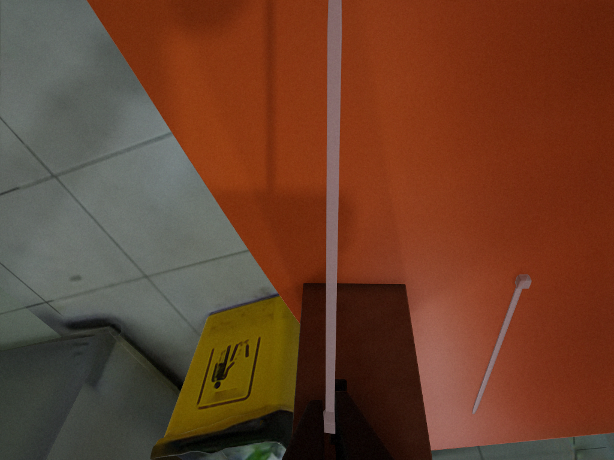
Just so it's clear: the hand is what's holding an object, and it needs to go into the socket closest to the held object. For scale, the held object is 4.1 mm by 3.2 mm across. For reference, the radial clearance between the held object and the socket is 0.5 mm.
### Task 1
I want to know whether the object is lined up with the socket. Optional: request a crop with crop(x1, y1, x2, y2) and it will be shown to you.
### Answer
crop(230, 290, 400, 460)
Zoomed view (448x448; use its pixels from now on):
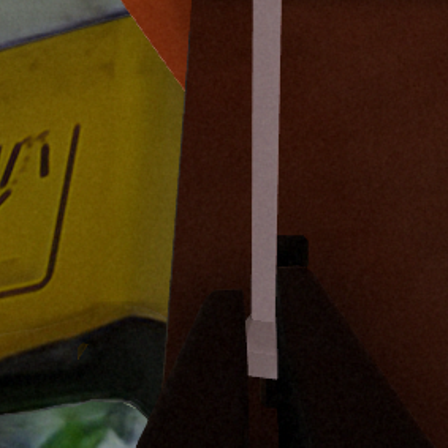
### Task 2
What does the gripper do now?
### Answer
Swing the object's back end 12 deg to the near side, pivoting on its leading end. Turn it 6 deg counterclockwise, as seen from its back end. Move the object 2.3 mm right and 3.0 mm to the far side. Then slide it straight in.
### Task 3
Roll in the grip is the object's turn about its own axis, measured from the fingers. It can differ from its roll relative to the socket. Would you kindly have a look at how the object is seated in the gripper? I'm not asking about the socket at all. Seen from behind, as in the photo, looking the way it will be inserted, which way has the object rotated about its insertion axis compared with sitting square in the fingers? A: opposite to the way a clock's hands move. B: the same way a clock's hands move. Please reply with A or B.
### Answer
B
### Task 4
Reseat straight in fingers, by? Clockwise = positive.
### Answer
-9°
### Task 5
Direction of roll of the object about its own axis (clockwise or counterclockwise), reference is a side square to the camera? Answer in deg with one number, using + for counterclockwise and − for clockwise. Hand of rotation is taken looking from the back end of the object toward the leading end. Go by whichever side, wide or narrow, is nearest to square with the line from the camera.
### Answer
-6
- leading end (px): (261, 366)
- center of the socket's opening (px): (285, 387)
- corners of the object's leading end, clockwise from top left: (241, 348), (285, 354), (282, 384), (237, 378)
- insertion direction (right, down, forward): [0.04, 0.75, 0.66]
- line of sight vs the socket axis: 24 deg
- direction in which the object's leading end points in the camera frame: [0.02, 0.87, 0.49]
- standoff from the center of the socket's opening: 11.3 mm
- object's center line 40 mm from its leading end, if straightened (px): (255, 105)
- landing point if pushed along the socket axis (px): (262, 418)
